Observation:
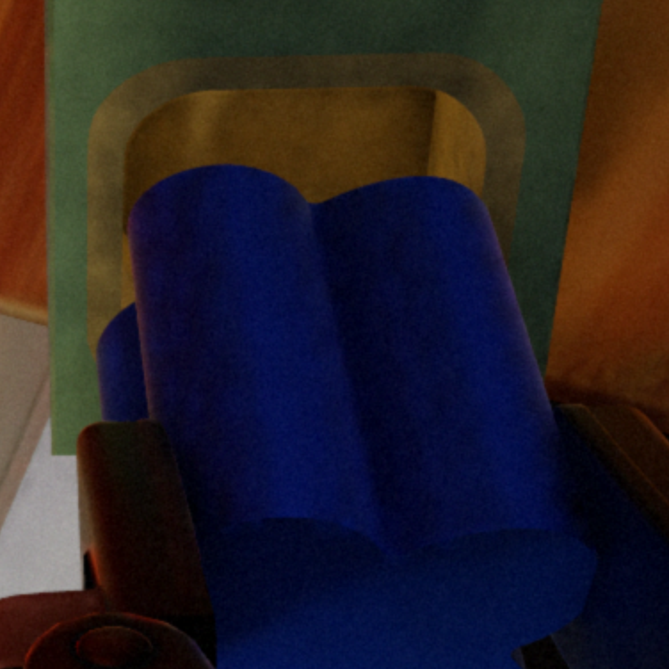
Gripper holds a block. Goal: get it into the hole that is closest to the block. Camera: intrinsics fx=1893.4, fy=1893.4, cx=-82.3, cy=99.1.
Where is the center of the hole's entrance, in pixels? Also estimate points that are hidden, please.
[298, 242]
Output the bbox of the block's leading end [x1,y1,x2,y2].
[83, 155, 514, 418]
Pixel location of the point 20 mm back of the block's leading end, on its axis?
[319, 459]
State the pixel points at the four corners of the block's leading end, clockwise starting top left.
[142, 155], [514, 180], [411, 418], [83, 399]
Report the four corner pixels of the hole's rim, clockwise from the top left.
[124, 89], [495, 85], [458, 382], [120, 383]
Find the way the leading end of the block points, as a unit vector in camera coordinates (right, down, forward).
[0.00, -0.67, 0.74]
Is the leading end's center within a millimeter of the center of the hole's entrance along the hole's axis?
No
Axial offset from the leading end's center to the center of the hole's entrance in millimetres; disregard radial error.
12.4 mm
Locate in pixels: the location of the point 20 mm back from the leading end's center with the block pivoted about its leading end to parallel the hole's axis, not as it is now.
[314, 424]
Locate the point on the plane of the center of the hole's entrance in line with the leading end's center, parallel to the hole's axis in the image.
[272, 227]
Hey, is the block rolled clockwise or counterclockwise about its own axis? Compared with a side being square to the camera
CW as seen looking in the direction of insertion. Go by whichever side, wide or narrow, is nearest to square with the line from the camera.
Clockwise
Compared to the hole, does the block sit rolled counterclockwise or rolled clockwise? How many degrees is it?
Clockwise, 8°
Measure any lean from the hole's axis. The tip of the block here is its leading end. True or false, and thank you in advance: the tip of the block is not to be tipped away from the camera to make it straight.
False
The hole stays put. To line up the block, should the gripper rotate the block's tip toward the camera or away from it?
Rotate the tip 13° away from the camera.
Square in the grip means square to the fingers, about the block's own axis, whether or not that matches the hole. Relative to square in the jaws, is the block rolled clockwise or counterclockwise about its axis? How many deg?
Clockwise, 9°
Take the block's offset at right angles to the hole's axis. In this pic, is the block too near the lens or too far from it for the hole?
Too near
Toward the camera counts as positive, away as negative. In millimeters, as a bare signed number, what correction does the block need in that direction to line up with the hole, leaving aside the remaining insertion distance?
-2.5
